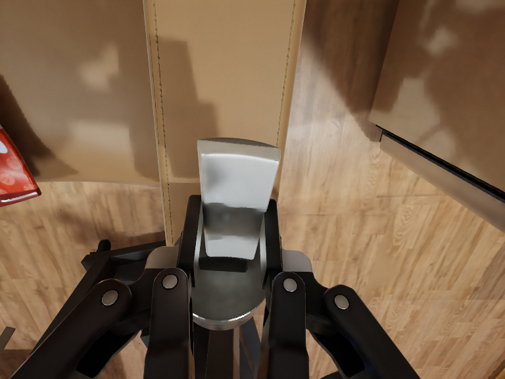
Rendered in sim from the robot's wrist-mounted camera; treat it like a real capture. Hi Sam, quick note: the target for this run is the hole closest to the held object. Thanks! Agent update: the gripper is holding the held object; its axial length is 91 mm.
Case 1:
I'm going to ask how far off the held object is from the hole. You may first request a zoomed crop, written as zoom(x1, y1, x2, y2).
zoom(160, 90, 370, 300)
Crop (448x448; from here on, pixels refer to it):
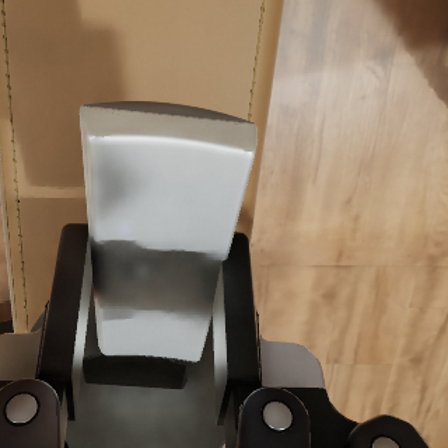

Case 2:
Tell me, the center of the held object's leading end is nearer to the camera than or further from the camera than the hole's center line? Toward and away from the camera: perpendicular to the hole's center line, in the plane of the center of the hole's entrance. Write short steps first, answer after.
Leading end at x=150, y=347, hole at x=134, y=367
Gap along the axis ≈ 9.1 mm
Pushed straight in, it lands at x=149, y=357
Its miss has a component of 10.7 px further from the camera
Scale that way ≈ 3.16 px/mm
Offset = 10.7 / 3.16 = 3.4 mm
Answer: Further

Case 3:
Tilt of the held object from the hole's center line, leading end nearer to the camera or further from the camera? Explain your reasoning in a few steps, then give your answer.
Leading end at x=150, y=347
50 mm back along its center line: x=158, y=253
If it were straight, that would be at x=156, y=266
The difference has a component of 13.0 px further from the camera
At about 3.87 px/mm, that's 13.0 / 3.87 = 3.4 mm
Its tail end leans asin(3.4 / 50) = 4° that way, so its leading end points nearer to the camera
Answer: Nearer

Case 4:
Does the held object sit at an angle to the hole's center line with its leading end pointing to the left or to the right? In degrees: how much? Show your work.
Leading end at x=150, y=347
50 mm back along its center line: x=158, y=253
If it were straight, that would be at x=156, y=266
The difference has a component of 1.7 px to the right
At about 4.42 px/mm, that's 1.7 / 4.42 = 0.4 mm
Its tail end leans asin(0.4 / 50) = 0° that way
Answer: 0°
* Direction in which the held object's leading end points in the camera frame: [-0.10, 0.62, 0.78]
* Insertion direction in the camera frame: [-0.10, 0.56, 0.82]
